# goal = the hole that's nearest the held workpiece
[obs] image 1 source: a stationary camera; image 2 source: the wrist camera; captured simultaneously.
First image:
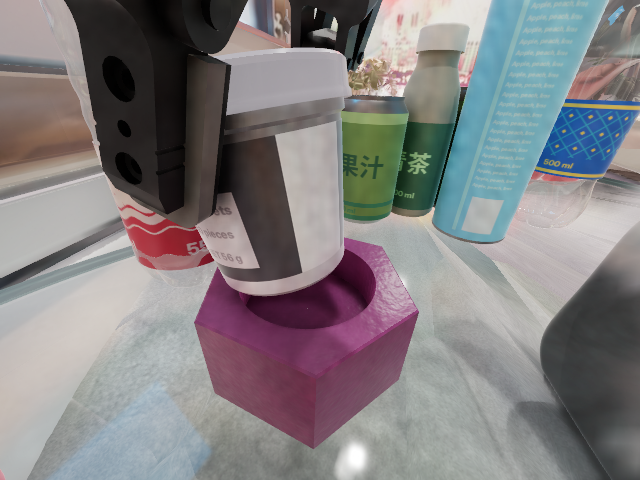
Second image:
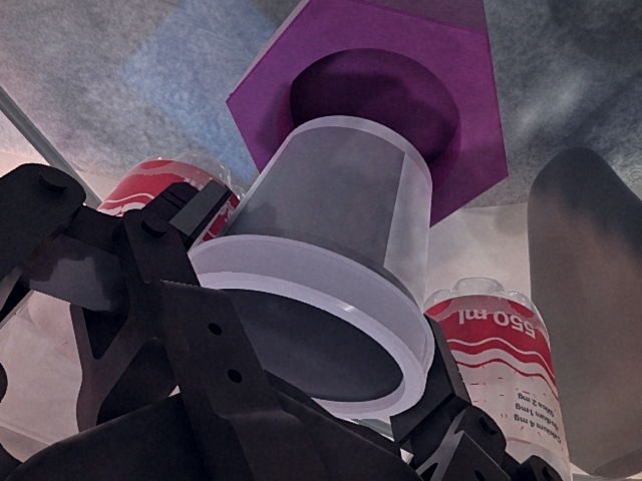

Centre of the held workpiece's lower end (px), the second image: (354, 176)
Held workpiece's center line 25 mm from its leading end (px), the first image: (271, 205)
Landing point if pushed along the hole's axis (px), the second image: (357, 162)
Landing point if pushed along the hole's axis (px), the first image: (286, 275)
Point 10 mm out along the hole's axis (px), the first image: (308, 257)
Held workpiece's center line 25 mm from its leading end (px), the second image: (334, 232)

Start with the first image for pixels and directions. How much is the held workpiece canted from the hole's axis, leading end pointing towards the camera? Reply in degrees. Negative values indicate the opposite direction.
4
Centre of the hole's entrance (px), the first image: (307, 275)
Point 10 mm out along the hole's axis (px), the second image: (362, 155)
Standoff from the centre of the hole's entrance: 8.6 mm

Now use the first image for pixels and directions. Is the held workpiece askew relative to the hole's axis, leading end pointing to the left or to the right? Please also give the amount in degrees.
11° right

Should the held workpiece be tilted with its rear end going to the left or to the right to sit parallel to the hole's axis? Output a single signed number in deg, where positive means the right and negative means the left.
11
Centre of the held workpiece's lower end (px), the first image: (285, 259)
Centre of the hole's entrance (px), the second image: (366, 139)
